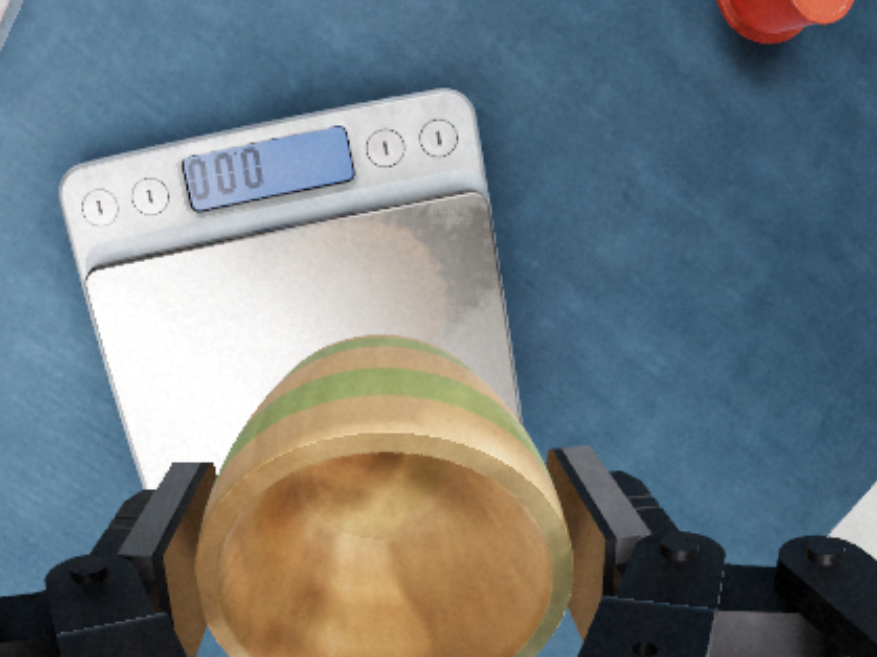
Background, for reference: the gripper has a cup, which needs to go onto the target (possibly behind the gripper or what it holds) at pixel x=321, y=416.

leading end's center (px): (381, 442)
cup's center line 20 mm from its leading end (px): (383, 500)
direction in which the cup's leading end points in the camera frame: [-0.04, -0.37, 0.93]
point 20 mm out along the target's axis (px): (322, 451)
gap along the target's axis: 46 mm
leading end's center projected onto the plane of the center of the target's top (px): (366, 360)
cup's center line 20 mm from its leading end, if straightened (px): (389, 491)
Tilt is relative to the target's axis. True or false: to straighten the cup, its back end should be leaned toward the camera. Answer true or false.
true
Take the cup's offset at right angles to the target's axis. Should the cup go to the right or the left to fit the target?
It should go to the left.
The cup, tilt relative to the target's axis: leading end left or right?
right
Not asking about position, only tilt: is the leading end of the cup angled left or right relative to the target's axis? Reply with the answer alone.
right
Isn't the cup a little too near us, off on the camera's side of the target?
Yes
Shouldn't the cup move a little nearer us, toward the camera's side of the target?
No
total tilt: 6°
